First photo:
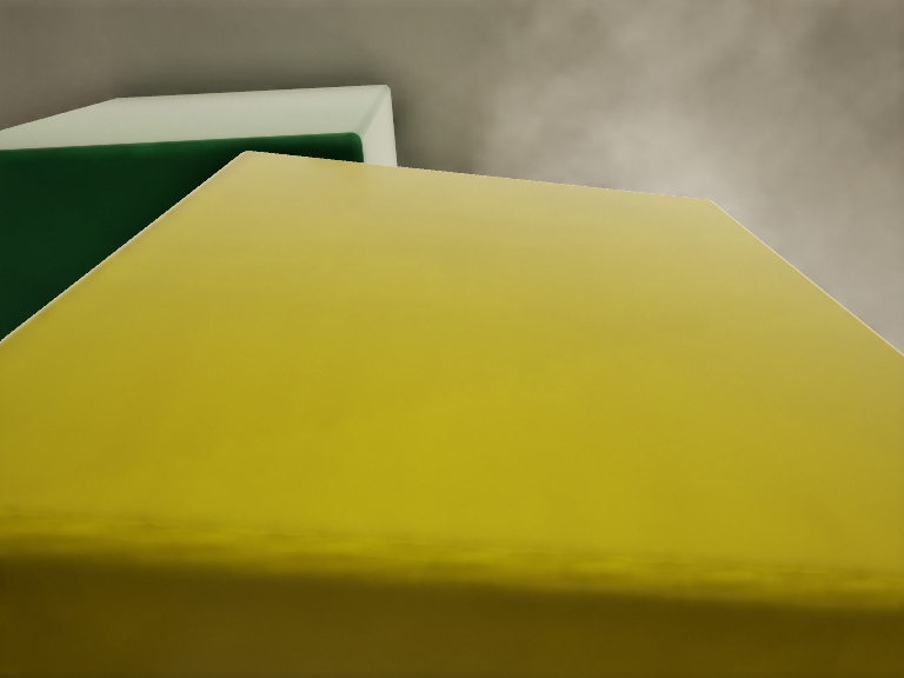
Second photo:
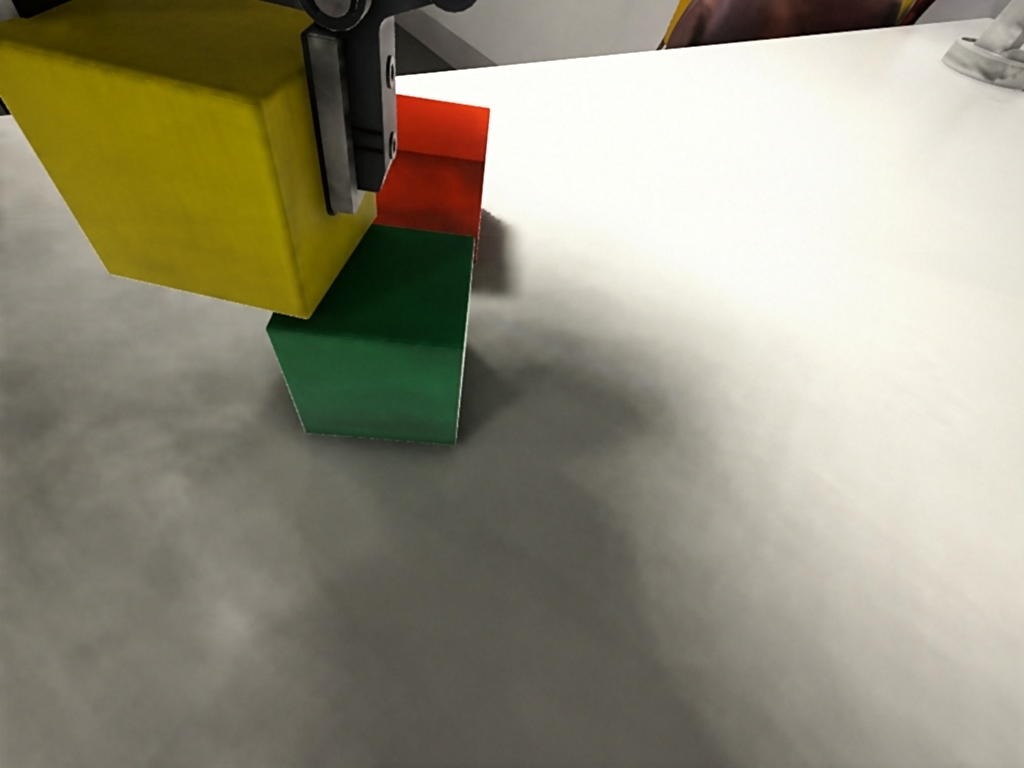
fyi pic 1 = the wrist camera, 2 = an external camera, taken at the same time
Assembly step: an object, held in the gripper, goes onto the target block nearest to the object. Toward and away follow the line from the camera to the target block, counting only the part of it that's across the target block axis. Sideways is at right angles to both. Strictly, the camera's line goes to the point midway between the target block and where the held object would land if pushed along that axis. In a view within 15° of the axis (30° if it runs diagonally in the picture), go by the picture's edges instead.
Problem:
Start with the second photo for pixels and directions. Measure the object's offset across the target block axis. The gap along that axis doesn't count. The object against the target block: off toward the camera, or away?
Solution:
away

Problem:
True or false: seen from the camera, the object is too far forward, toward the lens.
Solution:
False

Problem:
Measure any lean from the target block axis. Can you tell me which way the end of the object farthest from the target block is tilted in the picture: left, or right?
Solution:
Right

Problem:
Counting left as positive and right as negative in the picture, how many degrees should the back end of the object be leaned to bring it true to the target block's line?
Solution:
2°

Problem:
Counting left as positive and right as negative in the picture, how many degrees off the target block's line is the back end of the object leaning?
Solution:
-2°

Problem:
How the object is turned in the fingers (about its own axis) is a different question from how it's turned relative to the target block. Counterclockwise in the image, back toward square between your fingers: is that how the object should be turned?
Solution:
Yes

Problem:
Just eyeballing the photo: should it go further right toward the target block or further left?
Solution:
It should go further right.

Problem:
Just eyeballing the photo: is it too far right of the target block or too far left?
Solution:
It's too far left.

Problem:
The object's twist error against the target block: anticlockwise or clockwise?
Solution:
The twist error is clockwise.

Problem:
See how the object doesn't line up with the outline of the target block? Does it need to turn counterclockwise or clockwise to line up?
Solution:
counterclockwise

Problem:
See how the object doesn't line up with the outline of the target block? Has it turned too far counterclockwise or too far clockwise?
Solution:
clockwise
